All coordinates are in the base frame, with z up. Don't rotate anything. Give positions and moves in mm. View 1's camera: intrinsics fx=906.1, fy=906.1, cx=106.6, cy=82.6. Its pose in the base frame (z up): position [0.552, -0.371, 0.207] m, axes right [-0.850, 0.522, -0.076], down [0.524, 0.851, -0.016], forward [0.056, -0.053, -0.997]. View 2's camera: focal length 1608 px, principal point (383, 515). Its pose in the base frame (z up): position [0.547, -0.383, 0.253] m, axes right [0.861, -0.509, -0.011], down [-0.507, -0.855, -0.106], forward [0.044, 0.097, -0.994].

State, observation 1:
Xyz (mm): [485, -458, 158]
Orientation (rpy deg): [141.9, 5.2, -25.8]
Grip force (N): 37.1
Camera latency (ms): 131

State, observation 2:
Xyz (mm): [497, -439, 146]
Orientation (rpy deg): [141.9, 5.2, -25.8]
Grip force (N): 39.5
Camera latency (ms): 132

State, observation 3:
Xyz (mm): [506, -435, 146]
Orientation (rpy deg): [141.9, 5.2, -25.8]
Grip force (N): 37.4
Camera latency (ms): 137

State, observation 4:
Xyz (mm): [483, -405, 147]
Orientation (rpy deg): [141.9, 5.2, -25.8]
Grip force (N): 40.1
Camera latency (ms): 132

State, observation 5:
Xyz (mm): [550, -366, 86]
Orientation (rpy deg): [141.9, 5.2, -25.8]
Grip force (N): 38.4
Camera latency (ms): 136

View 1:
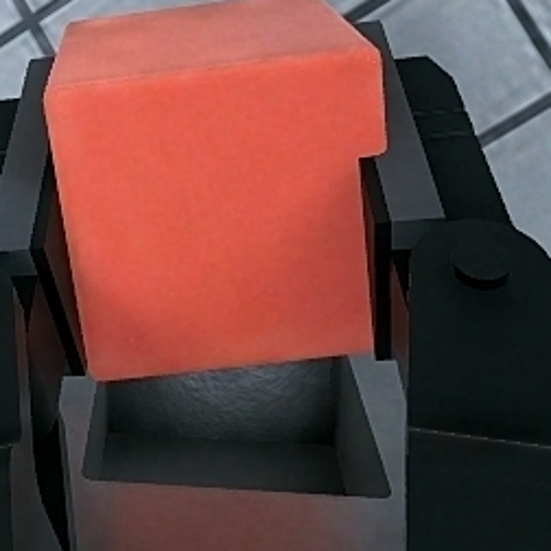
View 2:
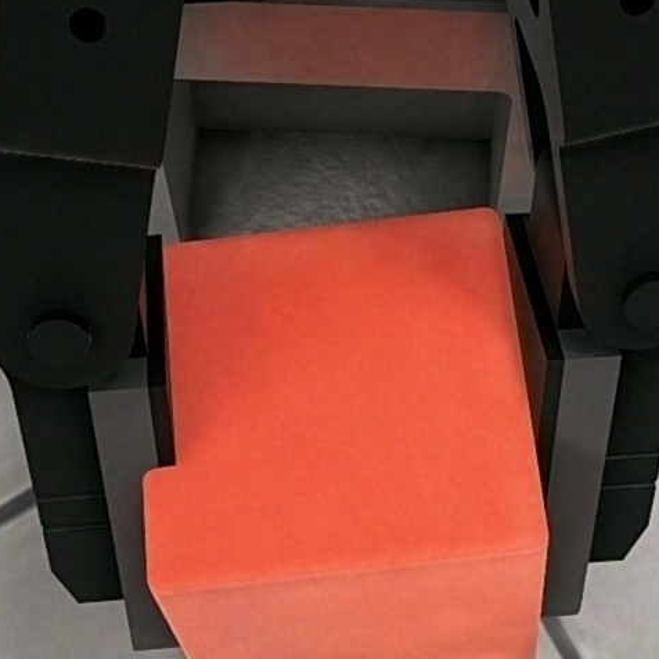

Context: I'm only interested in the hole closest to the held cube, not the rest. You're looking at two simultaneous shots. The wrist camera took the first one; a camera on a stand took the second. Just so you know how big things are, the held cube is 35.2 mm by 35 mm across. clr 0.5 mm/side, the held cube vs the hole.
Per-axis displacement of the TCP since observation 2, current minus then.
[53, 73, -60]

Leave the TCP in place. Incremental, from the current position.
[0, 0, 0]
